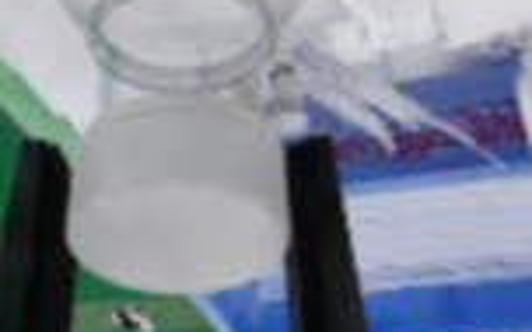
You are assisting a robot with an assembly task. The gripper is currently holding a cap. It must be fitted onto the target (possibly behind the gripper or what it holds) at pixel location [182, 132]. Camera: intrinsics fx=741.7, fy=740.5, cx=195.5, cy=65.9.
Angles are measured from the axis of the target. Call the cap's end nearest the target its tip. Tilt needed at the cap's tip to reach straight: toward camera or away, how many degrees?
Toward, 8°

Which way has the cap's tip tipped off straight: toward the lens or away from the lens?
Away from the lens, by 8°.

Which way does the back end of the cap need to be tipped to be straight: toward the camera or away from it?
The back end needs to be tipped away from the camera.
